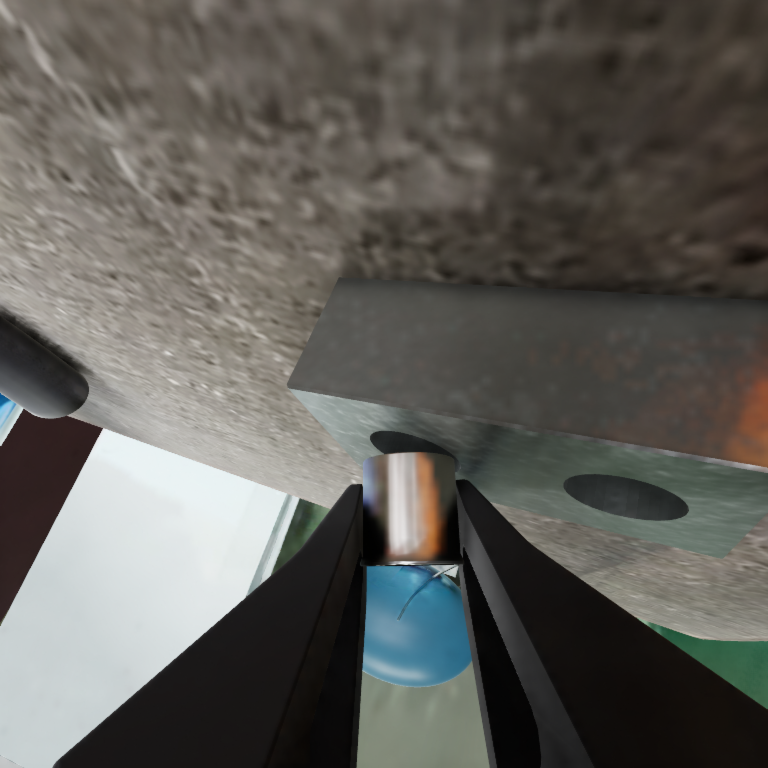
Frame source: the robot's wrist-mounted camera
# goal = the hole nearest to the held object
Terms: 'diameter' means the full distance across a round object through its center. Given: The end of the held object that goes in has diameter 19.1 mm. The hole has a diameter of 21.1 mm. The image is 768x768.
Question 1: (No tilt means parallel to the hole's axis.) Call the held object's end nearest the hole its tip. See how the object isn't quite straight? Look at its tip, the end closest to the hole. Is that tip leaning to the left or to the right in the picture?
Left

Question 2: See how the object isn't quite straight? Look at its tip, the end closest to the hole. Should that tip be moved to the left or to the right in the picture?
Right

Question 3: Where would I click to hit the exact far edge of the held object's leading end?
(404, 470)

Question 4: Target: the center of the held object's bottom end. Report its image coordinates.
(408, 461)

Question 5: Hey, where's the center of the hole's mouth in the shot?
(414, 453)

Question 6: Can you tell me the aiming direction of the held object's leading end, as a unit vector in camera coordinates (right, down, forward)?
[-0.02, -0.94, 0.35]

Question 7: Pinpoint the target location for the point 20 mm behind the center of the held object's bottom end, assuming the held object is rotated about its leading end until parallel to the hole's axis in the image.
(375, 556)

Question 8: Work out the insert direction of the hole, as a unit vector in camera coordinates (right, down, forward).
[0.33, -0.85, 0.41]

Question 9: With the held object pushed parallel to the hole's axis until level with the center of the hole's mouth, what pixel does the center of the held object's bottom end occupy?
(414, 445)

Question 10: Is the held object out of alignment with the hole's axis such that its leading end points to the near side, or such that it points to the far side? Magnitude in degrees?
near side, 5°

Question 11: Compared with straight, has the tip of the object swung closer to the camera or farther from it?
closer

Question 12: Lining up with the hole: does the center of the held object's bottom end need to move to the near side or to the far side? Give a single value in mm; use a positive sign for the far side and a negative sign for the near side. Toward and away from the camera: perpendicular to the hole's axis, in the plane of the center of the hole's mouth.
4.8

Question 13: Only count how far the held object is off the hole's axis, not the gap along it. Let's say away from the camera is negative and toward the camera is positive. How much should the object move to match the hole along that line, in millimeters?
-4.8 mm
